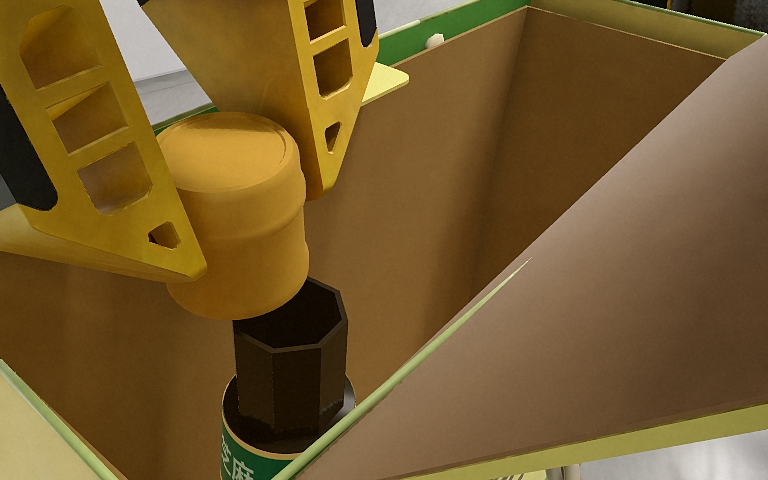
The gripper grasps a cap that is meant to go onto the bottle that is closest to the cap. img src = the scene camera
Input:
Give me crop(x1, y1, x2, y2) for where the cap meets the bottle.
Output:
crop(60, 70, 370, 380)
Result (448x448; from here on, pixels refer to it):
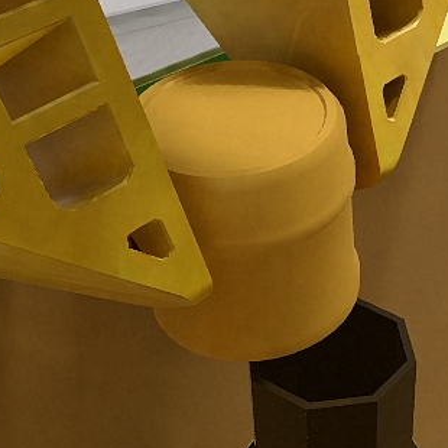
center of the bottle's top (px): (331, 348)
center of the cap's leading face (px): (257, 285)
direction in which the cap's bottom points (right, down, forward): [-0.03, 0.75, 0.66]
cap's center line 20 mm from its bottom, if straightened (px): (251, 183)
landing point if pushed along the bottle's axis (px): (259, 313)
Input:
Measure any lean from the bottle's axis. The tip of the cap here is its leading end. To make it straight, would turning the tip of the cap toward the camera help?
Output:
Yes
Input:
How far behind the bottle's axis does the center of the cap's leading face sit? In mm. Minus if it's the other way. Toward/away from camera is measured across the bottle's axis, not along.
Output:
9.6
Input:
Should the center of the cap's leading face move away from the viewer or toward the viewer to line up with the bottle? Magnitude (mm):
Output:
9.6 mm toward
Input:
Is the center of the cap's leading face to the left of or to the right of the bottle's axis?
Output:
left
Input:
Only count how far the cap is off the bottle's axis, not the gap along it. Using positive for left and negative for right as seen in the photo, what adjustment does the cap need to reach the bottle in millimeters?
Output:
-11.6 mm
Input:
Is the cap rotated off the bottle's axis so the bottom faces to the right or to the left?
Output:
right
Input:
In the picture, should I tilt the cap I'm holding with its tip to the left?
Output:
Yes
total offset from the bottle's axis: 15.0 mm
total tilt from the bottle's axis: 5.8 degrees
